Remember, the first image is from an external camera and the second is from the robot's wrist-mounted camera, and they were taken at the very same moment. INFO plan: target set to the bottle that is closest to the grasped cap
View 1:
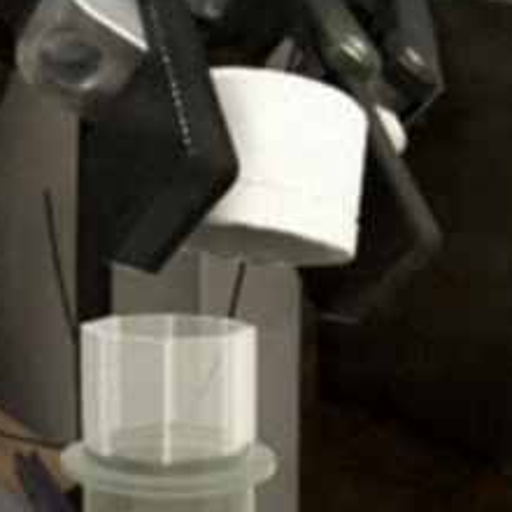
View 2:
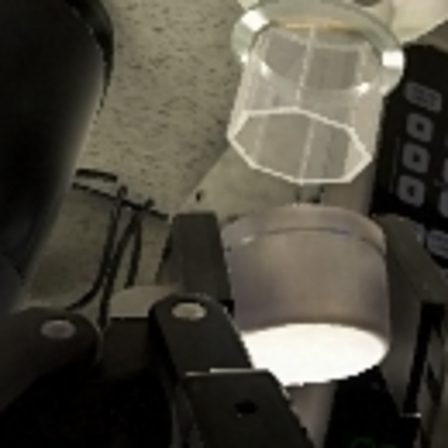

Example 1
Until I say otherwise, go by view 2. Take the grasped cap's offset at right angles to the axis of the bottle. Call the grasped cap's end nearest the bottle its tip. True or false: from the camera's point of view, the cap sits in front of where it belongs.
False
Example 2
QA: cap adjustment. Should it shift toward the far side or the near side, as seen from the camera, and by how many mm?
Near side, 13 mm
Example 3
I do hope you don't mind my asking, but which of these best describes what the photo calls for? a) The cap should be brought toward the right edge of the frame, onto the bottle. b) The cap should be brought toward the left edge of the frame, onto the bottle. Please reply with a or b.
b
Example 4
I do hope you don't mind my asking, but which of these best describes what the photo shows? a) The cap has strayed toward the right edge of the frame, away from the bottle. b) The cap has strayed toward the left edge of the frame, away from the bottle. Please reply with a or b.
a
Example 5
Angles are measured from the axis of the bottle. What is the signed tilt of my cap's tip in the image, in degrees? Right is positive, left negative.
-14°
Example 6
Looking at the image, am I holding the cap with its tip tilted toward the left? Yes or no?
Yes
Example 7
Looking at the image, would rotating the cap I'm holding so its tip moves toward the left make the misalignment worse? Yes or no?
Yes
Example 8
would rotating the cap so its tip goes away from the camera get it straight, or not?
no
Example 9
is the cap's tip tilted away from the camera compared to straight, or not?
yes
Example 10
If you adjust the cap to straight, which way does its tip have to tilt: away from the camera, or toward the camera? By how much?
Toward the camera, 3 degrees
